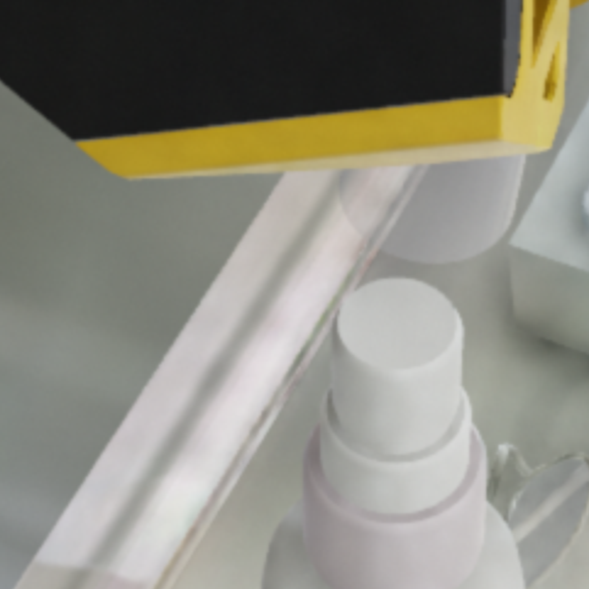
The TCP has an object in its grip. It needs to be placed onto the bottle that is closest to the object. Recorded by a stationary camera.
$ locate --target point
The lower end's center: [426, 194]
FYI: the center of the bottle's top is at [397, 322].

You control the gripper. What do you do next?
Swing the object's tail end 6° left, pivoting on its lower end. Shift the object 0.2 cm left and 0.2 cm closer to the camera. Then push it straight on.
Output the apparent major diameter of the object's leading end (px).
177
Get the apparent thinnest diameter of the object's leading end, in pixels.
133
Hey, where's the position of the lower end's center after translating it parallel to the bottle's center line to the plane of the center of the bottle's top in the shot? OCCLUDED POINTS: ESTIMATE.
[422, 305]
